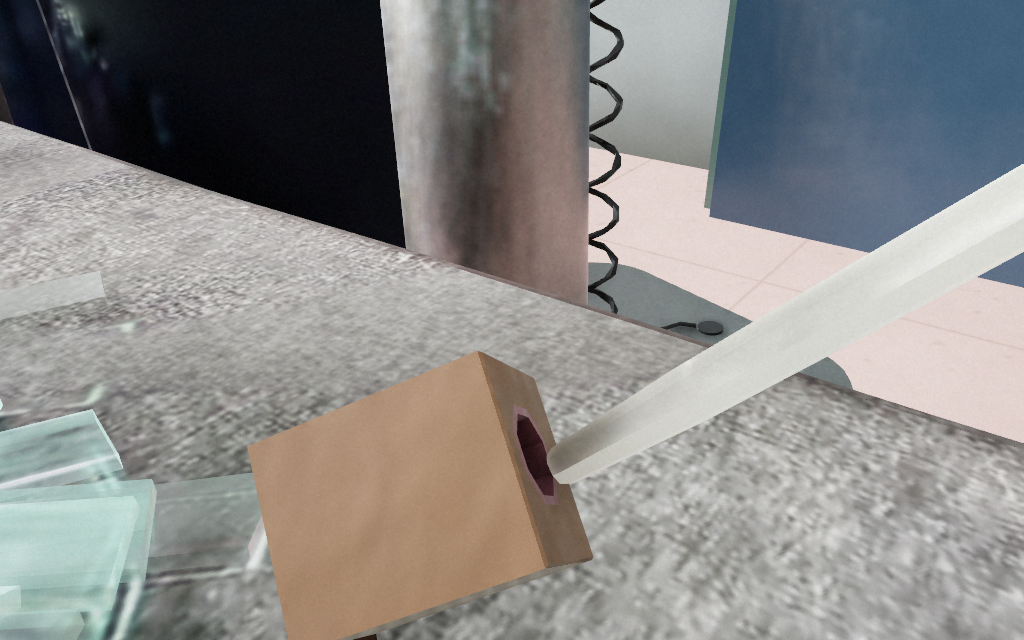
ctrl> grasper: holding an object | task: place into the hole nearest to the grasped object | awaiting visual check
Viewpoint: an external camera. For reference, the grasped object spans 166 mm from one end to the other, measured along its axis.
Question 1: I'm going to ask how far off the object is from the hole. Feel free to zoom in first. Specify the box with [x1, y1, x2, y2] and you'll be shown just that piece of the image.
[440, 300, 780, 640]
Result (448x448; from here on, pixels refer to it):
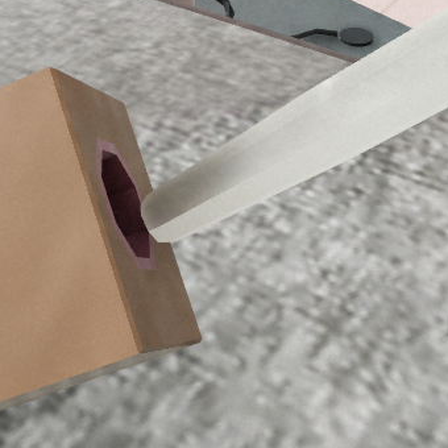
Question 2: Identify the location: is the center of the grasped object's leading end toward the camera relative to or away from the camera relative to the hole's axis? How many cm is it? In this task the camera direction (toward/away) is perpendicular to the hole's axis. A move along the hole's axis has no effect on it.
0.32 cm away
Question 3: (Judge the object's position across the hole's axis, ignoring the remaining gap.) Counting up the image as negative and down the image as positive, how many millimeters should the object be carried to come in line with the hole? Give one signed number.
-3.6 mm
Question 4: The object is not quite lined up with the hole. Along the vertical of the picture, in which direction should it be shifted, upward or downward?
Upward
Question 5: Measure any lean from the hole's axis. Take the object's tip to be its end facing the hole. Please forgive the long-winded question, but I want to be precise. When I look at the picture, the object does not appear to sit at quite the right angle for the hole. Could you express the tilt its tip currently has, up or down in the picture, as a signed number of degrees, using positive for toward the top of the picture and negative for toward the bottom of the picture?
-8°
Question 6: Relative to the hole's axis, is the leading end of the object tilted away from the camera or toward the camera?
Away
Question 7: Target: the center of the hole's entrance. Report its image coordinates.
[126, 204]
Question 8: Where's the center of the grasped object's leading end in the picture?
[152, 223]
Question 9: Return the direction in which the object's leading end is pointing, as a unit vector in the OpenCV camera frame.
[-0.80, 0.51, 0.30]
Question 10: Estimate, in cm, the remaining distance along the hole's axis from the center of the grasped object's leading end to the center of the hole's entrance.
0.17 cm
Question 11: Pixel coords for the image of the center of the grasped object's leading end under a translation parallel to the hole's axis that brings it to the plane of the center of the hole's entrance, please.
[141, 227]
